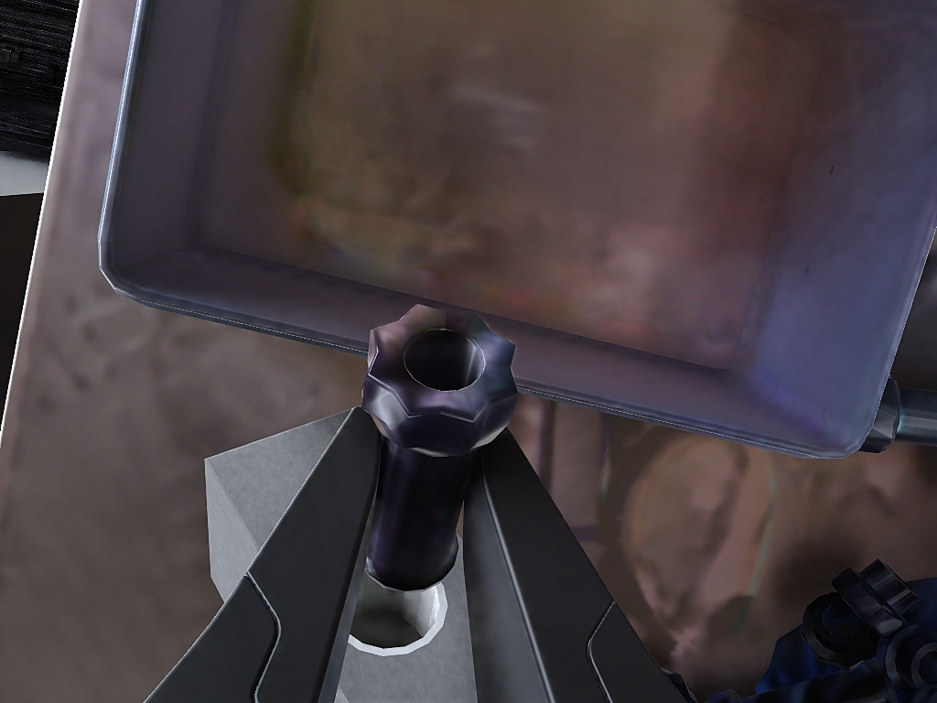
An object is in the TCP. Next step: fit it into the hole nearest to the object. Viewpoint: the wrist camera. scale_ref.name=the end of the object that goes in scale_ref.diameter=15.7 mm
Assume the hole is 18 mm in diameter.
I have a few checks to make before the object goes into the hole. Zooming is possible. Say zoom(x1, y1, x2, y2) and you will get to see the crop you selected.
zoom(50, 163, 590, 703)
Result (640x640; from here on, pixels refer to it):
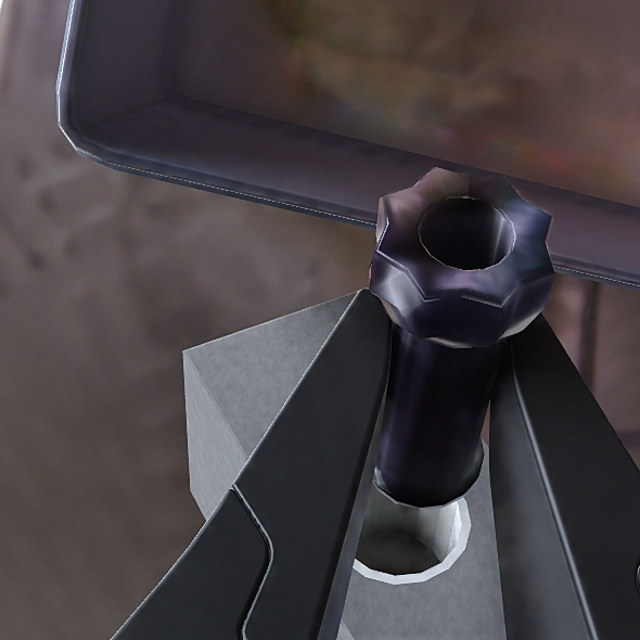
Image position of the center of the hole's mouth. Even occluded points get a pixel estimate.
x=399, y=519
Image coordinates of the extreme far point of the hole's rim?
x=407, y=467
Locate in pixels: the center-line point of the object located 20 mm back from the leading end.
x=439, y=373
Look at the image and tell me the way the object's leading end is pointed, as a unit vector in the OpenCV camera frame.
[-0.15, 0.66, 0.74]
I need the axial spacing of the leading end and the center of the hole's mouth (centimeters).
1.84
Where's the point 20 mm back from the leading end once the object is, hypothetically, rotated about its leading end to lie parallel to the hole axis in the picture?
x=439, y=356
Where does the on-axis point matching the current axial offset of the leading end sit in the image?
x=411, y=440
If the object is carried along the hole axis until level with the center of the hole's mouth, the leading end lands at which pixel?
x=409, y=535
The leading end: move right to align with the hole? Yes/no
No
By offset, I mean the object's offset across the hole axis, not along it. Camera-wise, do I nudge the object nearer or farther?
farther
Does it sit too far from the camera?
No.
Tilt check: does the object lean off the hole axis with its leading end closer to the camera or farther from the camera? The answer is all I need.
Farther
